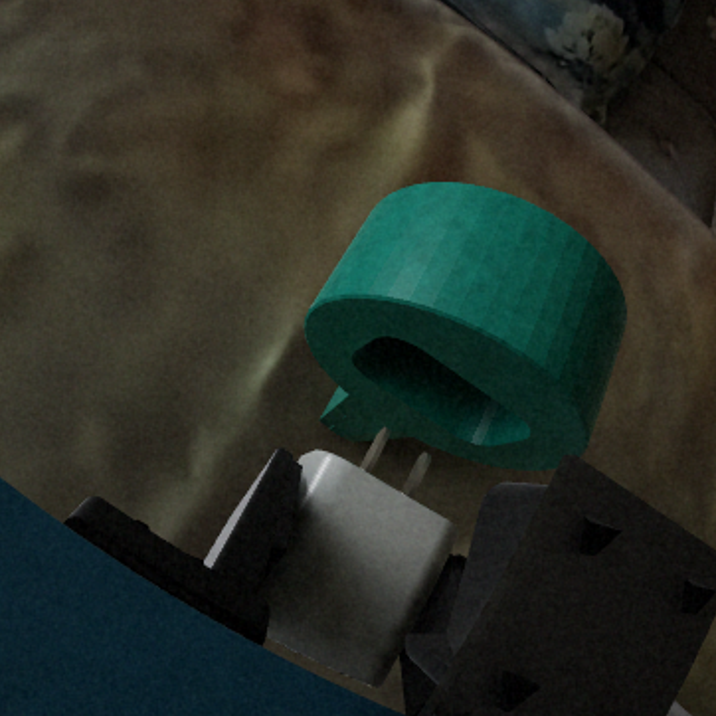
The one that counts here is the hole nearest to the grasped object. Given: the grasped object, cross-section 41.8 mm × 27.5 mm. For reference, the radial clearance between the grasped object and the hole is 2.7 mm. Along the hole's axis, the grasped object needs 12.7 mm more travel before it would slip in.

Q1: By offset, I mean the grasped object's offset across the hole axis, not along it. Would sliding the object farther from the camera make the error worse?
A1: Yes
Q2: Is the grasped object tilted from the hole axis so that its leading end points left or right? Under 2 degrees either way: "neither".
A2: neither
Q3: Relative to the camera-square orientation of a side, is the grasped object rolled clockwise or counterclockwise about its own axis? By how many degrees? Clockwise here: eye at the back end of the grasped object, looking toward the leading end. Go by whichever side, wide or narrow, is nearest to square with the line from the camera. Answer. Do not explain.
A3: Clockwise, 17 degrees
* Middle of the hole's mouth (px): (439, 396)
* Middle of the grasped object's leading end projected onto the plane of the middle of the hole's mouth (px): (427, 399)
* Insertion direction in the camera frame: [0.47, -0.78, 0.42]
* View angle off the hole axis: 67 degrees
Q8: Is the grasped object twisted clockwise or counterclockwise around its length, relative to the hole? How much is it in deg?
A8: Counterclockwise, 2 degrees
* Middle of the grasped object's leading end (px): (407, 440)
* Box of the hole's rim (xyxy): [351, 337, 529, 446]
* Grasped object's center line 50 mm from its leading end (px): (313, 616)
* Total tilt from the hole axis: 0 degrees
